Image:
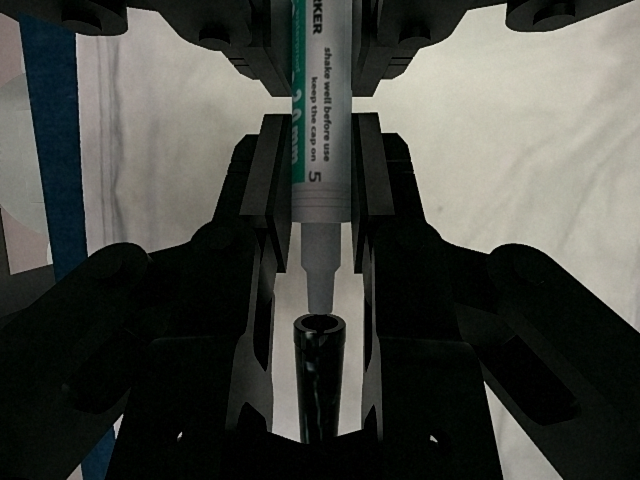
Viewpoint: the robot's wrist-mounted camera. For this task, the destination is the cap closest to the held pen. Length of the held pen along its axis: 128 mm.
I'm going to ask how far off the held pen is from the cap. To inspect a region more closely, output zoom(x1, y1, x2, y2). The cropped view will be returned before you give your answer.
zoom(220, 250, 400, 430)
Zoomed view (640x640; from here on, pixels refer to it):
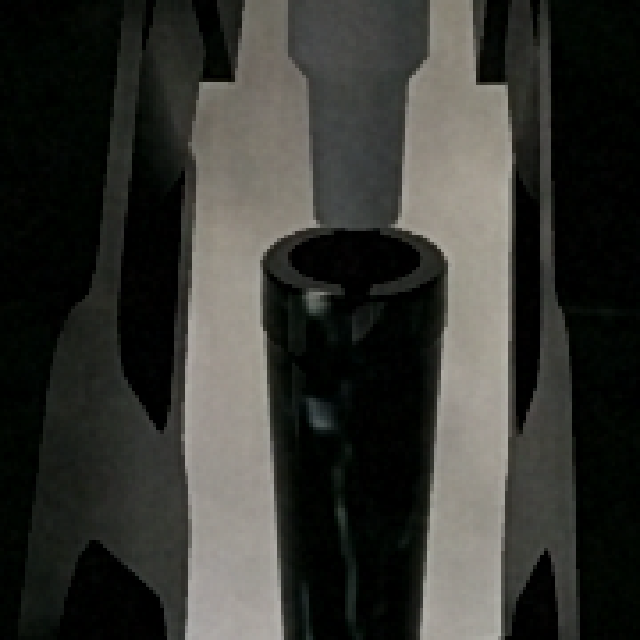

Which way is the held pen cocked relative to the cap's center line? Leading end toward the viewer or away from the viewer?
toward

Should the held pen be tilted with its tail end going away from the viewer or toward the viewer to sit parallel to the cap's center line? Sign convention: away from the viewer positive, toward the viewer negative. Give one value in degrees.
-6.5

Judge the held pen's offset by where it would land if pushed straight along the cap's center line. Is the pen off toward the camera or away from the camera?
toward the camera

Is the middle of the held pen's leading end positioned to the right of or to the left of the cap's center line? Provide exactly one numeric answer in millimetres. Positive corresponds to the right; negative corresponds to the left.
0.2

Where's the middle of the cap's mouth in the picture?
(354, 257)

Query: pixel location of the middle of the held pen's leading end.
(356, 300)

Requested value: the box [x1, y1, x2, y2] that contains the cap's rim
[288, 231, 419, 285]

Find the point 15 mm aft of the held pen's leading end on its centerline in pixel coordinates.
(357, 112)

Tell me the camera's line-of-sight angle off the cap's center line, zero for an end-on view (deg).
66.6 deg

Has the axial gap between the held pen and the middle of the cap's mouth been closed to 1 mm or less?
yes

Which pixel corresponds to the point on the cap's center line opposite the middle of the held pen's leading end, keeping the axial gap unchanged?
(354, 250)

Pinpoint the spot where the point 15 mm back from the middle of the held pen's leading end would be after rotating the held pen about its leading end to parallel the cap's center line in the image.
(357, 117)

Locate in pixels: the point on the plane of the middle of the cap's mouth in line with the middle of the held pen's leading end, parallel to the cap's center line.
(356, 307)
